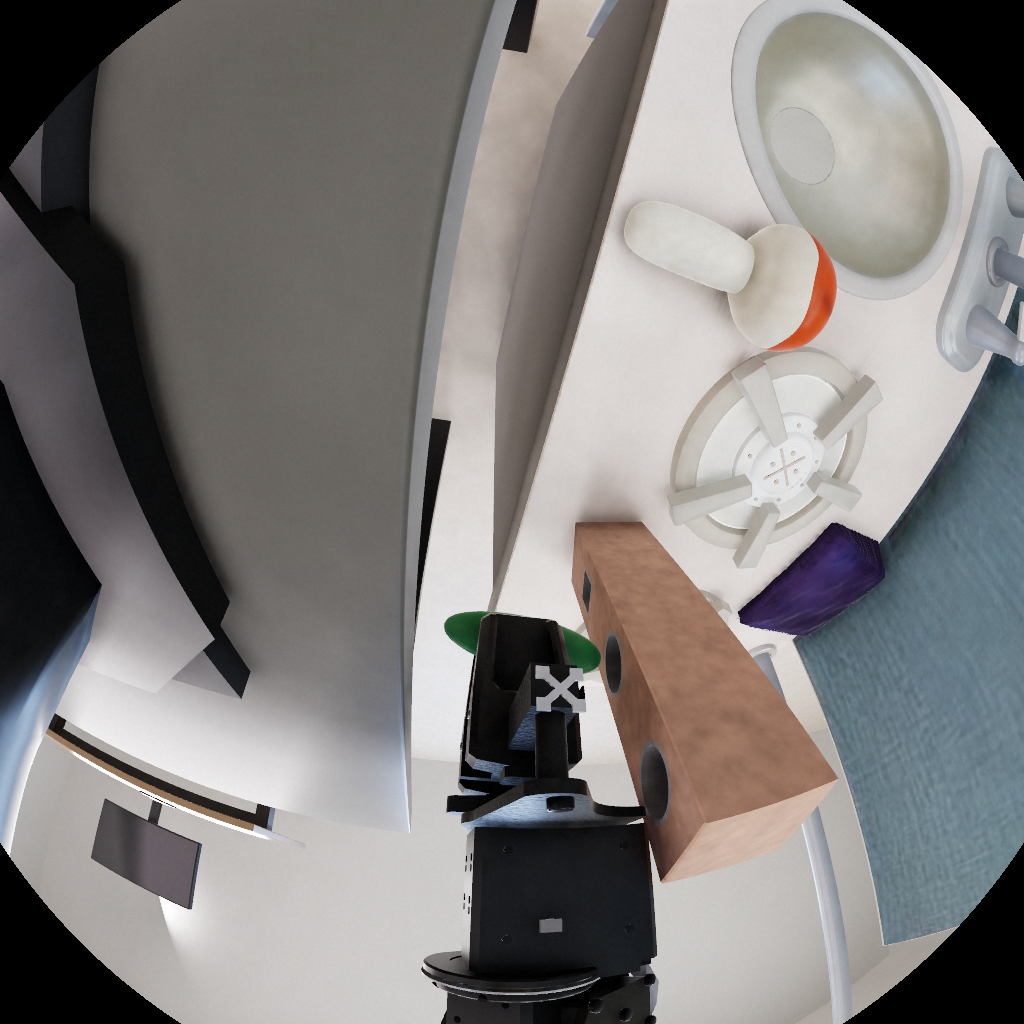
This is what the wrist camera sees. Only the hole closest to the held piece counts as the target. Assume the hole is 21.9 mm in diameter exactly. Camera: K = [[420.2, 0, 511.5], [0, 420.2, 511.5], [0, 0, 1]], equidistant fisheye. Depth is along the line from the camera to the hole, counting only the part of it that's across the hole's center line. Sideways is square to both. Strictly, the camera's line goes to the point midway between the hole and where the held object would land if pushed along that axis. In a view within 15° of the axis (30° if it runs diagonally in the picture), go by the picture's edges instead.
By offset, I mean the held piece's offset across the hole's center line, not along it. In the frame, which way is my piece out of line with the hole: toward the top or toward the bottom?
top
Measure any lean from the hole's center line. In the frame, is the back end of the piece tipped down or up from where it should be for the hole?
up
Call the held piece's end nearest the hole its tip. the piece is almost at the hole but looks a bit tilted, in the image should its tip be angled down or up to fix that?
its tip should be angled up.
